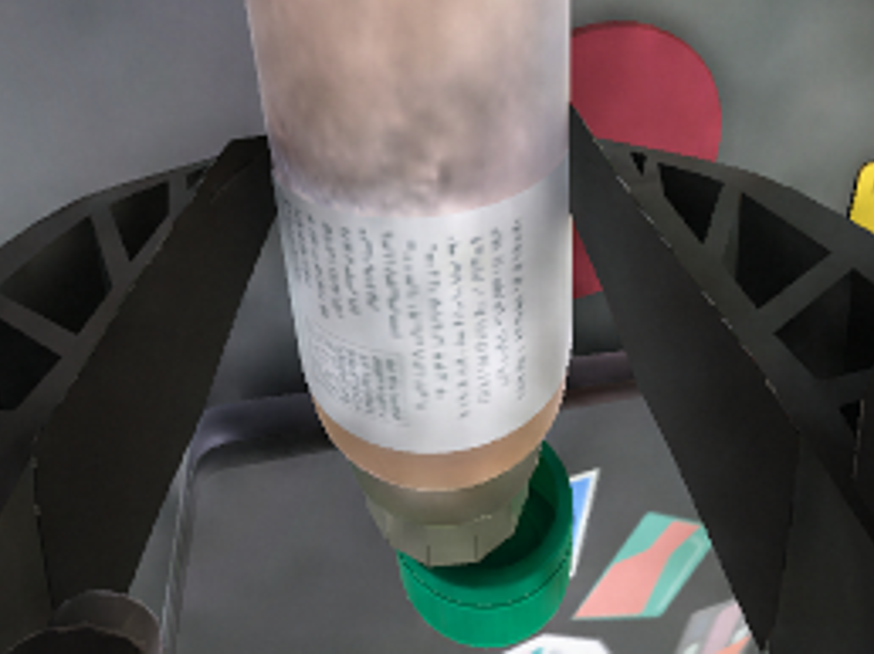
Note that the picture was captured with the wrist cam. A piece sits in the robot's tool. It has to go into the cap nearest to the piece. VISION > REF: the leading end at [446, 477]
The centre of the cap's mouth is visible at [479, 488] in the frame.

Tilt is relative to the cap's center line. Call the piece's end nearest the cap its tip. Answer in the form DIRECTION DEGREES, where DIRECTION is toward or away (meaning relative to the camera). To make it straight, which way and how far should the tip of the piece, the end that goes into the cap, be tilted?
toward 4
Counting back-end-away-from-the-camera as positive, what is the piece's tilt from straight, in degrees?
-4 degrees
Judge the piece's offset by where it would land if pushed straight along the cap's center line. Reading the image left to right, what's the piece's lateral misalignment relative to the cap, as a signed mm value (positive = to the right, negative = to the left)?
-7.1 mm
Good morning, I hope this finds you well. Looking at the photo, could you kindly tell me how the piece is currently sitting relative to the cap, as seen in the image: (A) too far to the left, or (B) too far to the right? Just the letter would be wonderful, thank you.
A
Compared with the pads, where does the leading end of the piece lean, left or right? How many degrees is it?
1 degree right
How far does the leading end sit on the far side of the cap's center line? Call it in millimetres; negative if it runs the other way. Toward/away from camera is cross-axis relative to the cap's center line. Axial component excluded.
-2.5
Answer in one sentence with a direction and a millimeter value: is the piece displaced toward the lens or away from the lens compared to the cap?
It is displaced 2.5 mm toward the lens.
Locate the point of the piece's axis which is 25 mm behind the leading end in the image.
[439, 387]
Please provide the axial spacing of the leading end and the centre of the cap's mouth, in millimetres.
6.6
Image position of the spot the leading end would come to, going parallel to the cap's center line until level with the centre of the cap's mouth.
[448, 502]
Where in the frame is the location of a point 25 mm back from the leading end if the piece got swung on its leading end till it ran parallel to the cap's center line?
[438, 381]
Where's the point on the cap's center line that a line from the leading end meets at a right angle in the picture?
[478, 464]
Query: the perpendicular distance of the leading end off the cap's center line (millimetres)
7.6
